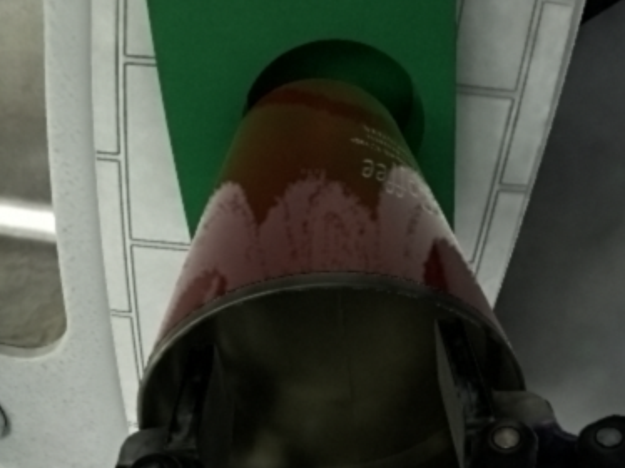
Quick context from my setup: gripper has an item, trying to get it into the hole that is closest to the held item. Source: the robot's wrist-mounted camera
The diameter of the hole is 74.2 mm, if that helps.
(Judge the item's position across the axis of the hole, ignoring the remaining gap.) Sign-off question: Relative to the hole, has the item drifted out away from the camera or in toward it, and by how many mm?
Out away from the camera, 11.4 mm

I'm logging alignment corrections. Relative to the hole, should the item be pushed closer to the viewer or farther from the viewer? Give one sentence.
It should be pushed closer to the viewer.

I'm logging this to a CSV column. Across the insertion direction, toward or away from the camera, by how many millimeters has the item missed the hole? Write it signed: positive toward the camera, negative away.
-11.4

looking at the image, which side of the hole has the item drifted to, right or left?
left
